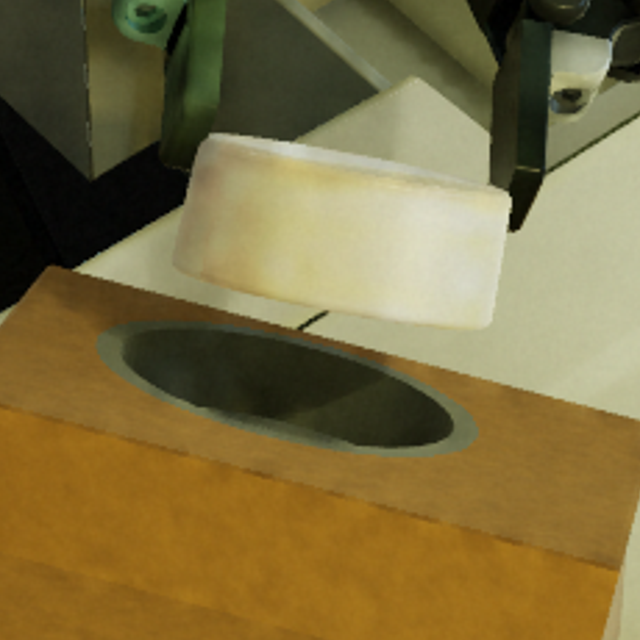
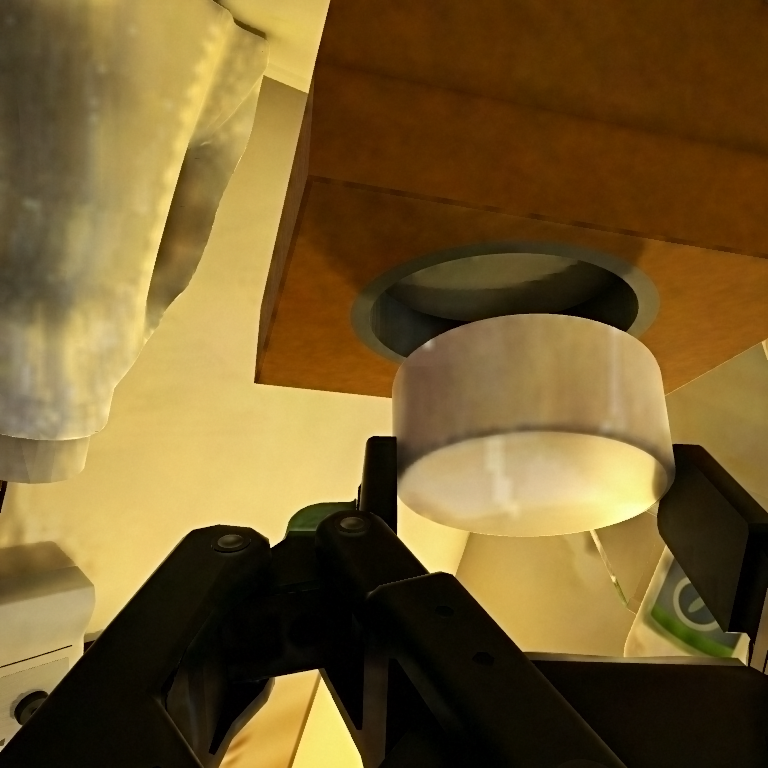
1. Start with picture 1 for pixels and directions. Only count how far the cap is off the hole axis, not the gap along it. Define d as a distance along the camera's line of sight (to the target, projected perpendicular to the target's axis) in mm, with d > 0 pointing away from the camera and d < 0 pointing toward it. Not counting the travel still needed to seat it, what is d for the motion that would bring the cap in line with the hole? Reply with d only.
-2.7
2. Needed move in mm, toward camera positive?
2.7 mm
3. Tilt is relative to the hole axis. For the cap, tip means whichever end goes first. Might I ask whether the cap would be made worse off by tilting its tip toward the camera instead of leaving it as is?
Yes
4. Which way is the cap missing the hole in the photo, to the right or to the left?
It's missing it to the right.
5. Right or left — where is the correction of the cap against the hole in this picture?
Left
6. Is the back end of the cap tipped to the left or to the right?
left
